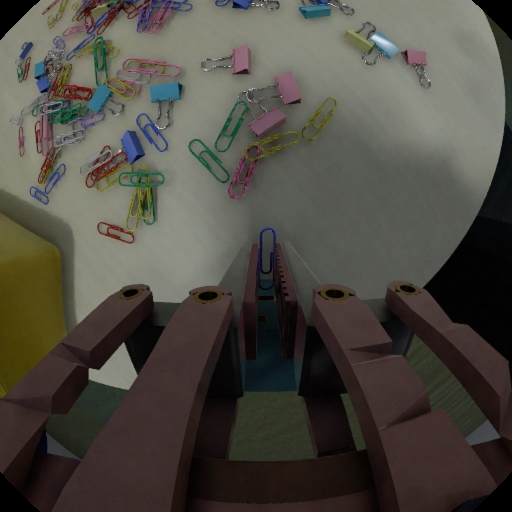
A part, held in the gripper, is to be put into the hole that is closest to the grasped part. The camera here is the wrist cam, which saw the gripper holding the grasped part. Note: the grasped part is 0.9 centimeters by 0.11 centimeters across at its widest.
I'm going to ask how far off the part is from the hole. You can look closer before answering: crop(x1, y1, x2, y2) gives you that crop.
crop(210, 220, 310, 320)
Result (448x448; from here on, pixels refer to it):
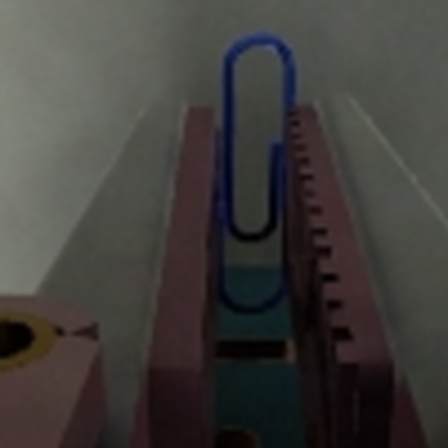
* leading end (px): [252, 314]
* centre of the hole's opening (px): [232, 350]
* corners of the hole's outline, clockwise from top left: [176, 339], [289, 339], [291, 360], [173, 360]
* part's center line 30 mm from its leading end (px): [251, 67]
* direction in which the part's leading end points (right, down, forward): [0.02, 0.90, 0.44]
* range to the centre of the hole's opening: 12.1 cm
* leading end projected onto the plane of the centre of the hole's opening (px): [252, 349]
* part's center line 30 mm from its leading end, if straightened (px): [253, 54]
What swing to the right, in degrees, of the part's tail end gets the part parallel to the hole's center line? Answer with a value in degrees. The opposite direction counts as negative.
0
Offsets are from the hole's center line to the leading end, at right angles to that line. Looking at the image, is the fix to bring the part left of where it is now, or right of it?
The fix is to bring it left.
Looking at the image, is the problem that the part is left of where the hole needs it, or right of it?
It's right of it.
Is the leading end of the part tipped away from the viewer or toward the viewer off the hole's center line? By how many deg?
away, 10 deg
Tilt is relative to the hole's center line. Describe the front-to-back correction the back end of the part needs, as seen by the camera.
Leaning away from the camera
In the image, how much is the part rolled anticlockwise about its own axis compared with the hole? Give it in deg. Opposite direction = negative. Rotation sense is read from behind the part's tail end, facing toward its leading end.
9
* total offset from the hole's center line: 2.3 mm
